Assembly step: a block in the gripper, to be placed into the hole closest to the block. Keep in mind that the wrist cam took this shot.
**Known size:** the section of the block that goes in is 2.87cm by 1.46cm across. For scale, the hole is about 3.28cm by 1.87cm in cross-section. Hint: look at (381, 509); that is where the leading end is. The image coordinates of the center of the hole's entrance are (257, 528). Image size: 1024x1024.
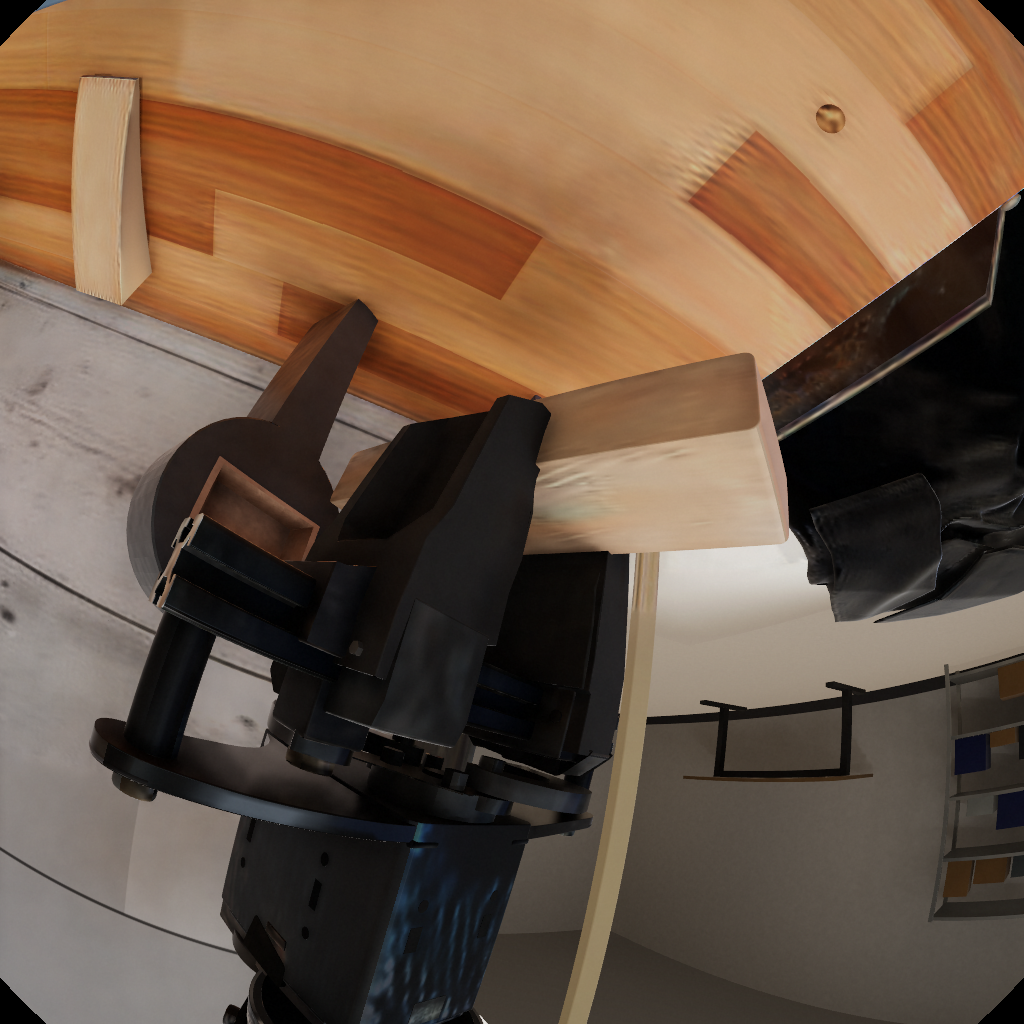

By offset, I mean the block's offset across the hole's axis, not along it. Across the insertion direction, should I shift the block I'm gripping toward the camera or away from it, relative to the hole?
I should shift it toward the camera.
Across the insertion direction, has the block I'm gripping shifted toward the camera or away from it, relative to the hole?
It has shifted away from the camera.
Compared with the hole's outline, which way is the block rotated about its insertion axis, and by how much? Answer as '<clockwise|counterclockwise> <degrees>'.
clockwise 2
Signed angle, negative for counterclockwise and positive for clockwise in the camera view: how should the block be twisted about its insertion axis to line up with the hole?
-2°
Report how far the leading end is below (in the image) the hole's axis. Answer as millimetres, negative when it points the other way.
-0.1
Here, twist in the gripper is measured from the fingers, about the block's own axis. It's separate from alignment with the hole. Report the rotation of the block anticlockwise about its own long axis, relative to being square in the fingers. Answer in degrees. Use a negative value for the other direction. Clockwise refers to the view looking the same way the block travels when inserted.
-2
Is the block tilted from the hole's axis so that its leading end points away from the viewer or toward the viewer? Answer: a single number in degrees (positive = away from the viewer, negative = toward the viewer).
7
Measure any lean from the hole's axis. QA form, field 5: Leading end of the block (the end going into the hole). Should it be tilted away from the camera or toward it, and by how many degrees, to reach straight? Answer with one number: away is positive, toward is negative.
-7°
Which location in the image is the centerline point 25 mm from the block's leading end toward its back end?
(451, 498)
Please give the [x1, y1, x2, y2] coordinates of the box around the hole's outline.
[191, 463, 314, 587]
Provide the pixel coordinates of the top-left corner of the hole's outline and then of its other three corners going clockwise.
(223, 463), (314, 527), (291, 587), (191, 529)
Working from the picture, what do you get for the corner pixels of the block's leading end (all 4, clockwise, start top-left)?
(352, 452), (428, 514), (410, 561), (327, 502)
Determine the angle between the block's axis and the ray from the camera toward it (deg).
37
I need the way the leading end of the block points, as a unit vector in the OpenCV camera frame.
[-0.79, 0.09, 0.61]
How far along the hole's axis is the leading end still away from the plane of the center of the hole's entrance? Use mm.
24.8 mm
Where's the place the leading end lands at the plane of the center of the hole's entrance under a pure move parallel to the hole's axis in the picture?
(323, 517)
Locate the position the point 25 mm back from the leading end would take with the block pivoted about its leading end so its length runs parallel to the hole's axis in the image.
(460, 497)
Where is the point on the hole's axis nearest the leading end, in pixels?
(310, 520)
